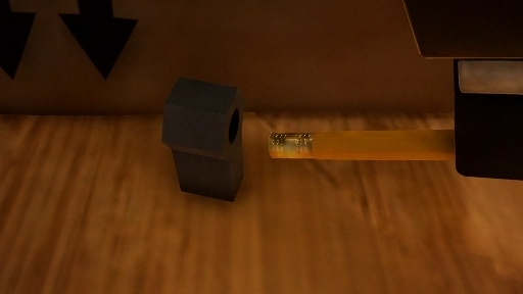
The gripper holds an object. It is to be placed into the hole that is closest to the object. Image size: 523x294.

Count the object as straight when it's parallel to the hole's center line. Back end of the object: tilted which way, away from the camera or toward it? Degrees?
Toward the camera, 16°

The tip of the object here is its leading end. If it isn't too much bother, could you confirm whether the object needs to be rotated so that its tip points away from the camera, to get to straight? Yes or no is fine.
No

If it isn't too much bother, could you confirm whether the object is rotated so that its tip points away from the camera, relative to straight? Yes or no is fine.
Yes

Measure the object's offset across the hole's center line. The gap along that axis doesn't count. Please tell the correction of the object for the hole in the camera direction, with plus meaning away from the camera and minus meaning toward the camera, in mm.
-2.5 mm

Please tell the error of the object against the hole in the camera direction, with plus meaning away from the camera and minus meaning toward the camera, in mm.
+2.5 mm

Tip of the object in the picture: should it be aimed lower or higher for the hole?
higher

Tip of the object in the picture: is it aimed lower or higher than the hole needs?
lower

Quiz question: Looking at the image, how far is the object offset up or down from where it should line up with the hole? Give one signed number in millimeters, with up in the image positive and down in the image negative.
-3.4 mm

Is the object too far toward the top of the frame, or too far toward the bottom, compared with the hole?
Too far toward the bottom

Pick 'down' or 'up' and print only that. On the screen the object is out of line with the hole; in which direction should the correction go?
up
